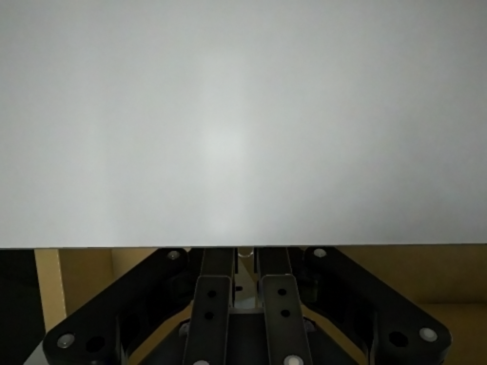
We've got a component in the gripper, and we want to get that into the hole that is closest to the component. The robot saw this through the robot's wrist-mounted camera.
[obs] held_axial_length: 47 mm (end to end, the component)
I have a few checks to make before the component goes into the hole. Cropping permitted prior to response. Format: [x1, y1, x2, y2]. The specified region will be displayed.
[200, 230, 300, 330]
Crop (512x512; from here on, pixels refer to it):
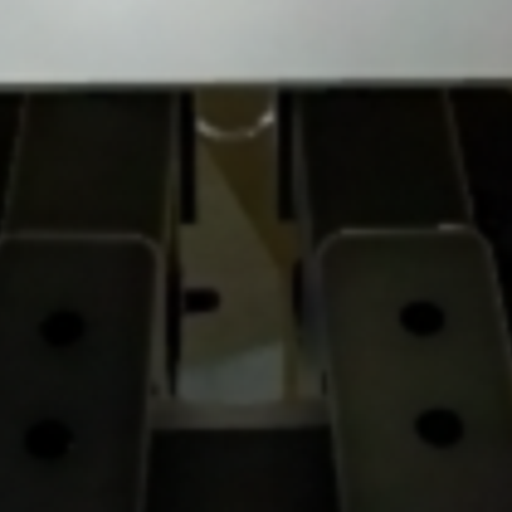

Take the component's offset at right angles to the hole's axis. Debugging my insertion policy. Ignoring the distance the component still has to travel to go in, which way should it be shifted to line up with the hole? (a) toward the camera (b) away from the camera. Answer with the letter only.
b

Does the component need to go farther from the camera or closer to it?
Farther from the camera, by 5.9 mm.

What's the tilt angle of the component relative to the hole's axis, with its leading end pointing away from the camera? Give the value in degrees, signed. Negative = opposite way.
8.6

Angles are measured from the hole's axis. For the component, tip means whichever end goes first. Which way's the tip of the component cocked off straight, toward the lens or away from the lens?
Away

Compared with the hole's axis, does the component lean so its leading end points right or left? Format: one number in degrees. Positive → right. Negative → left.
0.1

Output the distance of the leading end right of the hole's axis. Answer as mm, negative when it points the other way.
9.4

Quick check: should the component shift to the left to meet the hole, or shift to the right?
It should shift to the left.
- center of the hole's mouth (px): (146, 302)
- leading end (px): (233, 141)
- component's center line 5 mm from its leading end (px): (233, 100)
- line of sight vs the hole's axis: 61.8°
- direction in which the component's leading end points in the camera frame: [0.00, 0.93, 0.38]
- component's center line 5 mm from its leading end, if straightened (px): (233, 97)
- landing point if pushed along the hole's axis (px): (232, 328)
